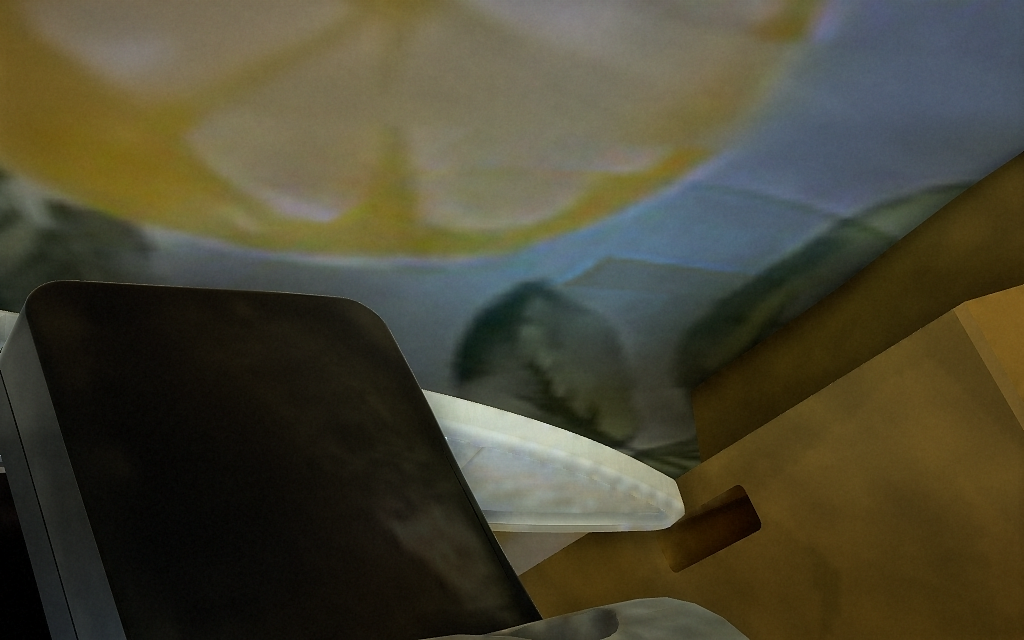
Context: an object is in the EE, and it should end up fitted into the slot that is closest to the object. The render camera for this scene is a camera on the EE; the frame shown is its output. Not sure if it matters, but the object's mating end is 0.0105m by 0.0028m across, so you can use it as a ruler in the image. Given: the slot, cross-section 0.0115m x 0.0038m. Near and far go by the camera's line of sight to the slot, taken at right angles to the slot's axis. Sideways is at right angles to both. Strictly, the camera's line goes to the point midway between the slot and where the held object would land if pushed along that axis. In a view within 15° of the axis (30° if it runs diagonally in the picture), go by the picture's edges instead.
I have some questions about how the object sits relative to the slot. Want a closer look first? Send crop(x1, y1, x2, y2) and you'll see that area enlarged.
crop(480, 190, 930, 640)
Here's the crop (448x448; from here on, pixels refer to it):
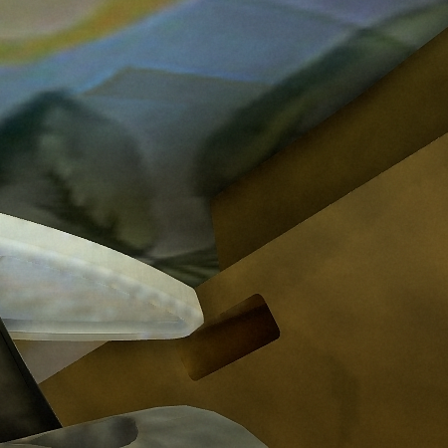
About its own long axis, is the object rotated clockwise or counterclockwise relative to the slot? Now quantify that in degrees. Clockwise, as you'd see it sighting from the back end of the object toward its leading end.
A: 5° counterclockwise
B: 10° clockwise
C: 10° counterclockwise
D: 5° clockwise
C
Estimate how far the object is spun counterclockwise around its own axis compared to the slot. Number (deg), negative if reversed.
10
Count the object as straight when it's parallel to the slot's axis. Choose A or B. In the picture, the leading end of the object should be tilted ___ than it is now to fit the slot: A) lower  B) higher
B
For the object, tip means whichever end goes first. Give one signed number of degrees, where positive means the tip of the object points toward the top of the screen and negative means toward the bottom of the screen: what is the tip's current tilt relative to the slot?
-22
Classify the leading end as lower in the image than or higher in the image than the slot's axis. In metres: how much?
Higher, 0.0026 m
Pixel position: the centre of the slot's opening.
(225, 339)
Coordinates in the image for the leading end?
(193, 315)
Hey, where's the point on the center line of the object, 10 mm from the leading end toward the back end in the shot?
(94, 297)
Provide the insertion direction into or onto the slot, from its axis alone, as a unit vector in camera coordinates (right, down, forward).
[0.76, -0.17, 0.62]
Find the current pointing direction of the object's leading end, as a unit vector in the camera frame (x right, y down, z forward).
[0.81, 0.21, 0.55]
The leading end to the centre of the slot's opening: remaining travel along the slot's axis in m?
0.0028 m
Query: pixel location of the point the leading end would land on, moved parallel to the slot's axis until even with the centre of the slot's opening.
(217, 305)
